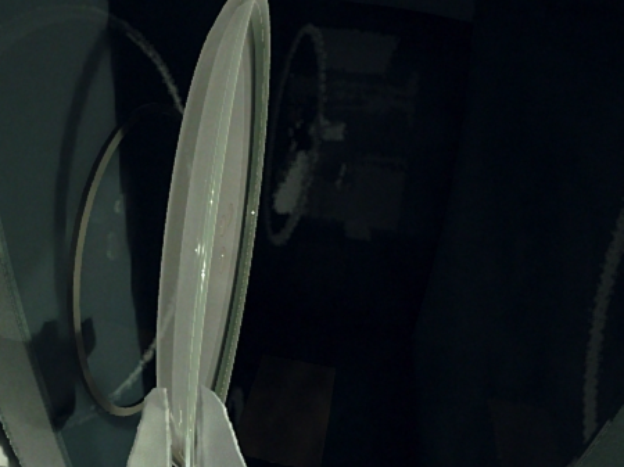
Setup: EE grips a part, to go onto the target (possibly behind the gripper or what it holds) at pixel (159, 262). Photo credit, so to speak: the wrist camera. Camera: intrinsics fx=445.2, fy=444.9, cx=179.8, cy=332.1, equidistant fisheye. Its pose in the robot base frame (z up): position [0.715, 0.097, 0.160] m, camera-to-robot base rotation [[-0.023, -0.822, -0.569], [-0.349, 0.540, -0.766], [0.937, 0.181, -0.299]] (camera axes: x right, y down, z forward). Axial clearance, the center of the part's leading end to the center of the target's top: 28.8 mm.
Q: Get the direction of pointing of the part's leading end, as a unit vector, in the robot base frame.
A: [0.06, 0.12, -0.99]
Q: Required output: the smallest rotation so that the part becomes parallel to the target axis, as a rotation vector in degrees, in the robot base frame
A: [-7, 3, 0]
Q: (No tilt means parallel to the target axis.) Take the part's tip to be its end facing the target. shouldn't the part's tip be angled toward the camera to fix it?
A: no
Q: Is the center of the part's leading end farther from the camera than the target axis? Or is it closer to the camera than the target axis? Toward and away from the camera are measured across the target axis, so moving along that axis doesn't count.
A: farther
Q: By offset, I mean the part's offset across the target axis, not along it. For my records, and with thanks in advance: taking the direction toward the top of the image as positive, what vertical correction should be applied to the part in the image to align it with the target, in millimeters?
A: -21.7 mm
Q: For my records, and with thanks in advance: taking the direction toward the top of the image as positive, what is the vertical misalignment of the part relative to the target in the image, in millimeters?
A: +21.7 mm
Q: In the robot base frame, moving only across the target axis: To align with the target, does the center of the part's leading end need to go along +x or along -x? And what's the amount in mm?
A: -x, 15.6 mm
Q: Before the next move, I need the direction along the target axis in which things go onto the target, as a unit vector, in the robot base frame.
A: [0.00, 0.00, -1.00]
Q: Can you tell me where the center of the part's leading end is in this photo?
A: (215, 232)
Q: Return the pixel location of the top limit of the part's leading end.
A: (239, 38)
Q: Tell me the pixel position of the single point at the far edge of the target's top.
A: (203, 263)
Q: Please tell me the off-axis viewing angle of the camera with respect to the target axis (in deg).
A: 68.5 degrees
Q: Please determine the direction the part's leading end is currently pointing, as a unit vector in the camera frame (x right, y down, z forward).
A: [-0.97, -0.16, 0.17]
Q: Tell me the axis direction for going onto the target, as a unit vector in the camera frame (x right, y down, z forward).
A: [-0.94, -0.18, 0.30]
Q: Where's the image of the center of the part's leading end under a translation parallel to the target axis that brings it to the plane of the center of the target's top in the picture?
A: (169, 227)
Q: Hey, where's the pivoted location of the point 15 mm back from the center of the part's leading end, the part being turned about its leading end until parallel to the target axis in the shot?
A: (239, 235)
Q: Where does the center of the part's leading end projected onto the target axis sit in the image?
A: (205, 268)
